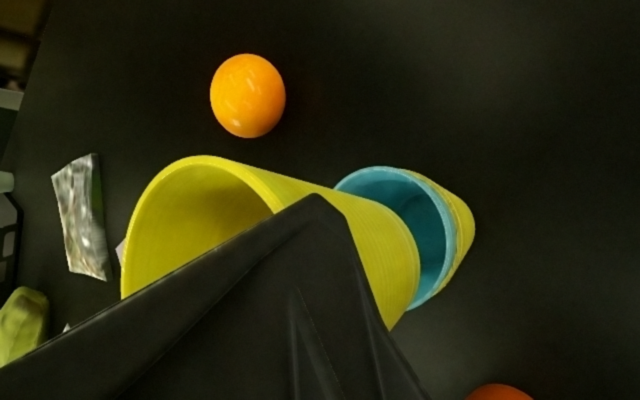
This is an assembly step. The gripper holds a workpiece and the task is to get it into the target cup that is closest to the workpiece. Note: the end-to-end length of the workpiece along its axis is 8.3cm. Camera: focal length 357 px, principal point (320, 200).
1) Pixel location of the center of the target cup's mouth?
(376, 239)
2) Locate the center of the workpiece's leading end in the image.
(360, 261)
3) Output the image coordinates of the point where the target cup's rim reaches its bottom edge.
(395, 309)
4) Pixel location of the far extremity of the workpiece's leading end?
(312, 272)
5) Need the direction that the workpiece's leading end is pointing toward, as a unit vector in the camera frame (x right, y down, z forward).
[0.59, -0.01, 0.81]
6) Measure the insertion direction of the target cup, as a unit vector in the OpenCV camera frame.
[0.59, -0.01, 0.81]
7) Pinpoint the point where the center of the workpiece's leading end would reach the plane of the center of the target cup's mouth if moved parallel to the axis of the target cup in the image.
(394, 251)
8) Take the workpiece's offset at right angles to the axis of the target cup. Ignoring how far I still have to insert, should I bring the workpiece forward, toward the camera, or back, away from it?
I should bring it back.
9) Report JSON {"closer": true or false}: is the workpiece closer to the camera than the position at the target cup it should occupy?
{"closer": true}
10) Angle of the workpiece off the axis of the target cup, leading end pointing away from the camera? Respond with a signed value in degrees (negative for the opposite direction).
0
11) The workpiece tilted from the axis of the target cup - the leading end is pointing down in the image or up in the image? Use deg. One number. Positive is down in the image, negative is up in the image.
0
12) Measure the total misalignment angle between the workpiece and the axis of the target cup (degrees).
0°
